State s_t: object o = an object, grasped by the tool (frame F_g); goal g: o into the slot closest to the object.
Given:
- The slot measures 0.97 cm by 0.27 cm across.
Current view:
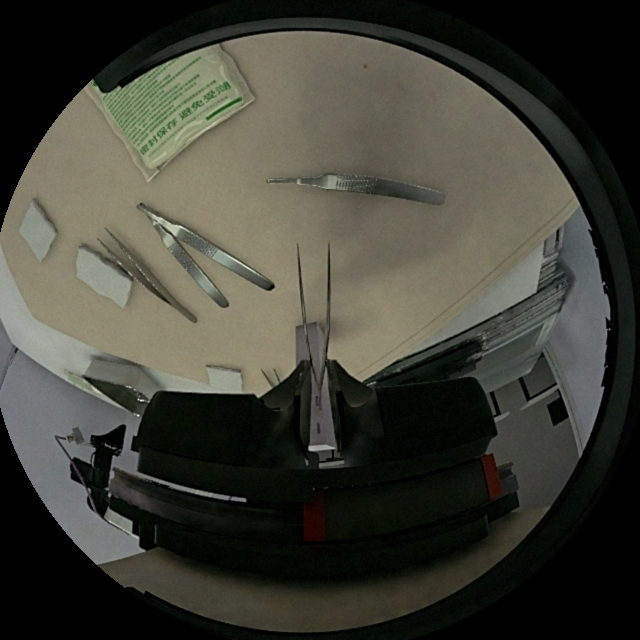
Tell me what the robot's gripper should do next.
Swing the object's back end 14.8° left and 10.5° down in the image, pivoting on its leading end. Shift the object 3.4 mm left and 6.6 mm up in the image. Then push it straight in.
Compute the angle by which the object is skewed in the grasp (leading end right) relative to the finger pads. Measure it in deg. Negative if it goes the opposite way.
-0.7
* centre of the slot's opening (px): (316, 401)
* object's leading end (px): (320, 407)
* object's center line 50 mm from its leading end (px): (318, 374)
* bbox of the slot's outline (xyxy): [314, 395, 318, 406]
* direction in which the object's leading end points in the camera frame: [0.02, 0.75, 0.67]
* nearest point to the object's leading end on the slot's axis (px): (316, 400)
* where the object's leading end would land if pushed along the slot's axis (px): (320, 408)
